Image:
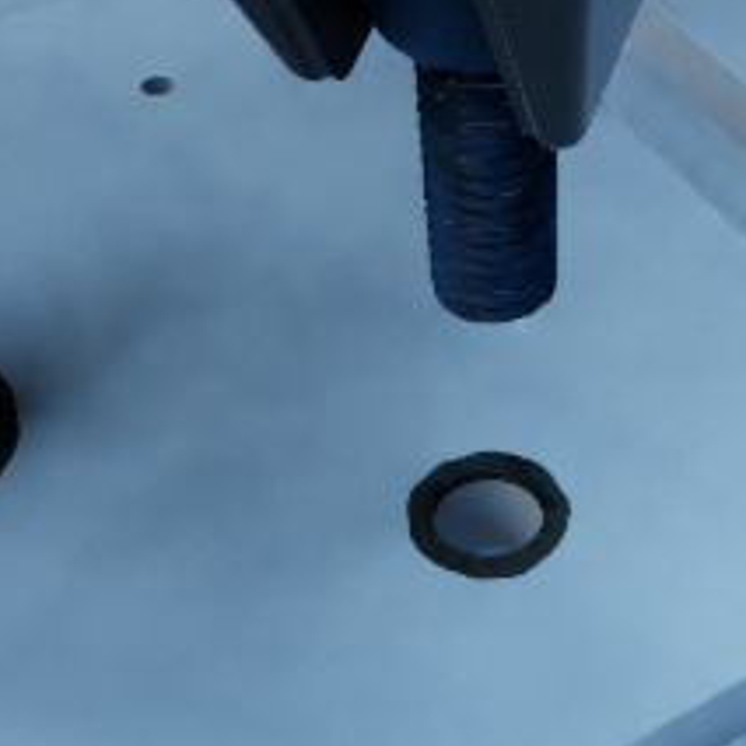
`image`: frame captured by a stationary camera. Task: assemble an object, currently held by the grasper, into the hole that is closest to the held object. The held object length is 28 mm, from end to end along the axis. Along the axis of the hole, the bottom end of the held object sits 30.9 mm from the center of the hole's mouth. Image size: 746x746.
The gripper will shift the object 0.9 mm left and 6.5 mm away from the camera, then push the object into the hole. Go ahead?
Yes. It's already straight, so go ahead.
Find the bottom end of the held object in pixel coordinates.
(494, 281)
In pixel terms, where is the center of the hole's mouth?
(488, 513)
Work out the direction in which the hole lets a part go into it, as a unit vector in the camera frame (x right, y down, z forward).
[-0.11, 0.69, 0.72]
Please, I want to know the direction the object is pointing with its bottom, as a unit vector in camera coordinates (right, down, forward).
[-0.10, 0.68, 0.73]
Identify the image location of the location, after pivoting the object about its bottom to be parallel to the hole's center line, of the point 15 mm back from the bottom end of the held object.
(489, 85)
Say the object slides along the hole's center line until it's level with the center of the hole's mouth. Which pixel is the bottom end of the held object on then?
(502, 576)
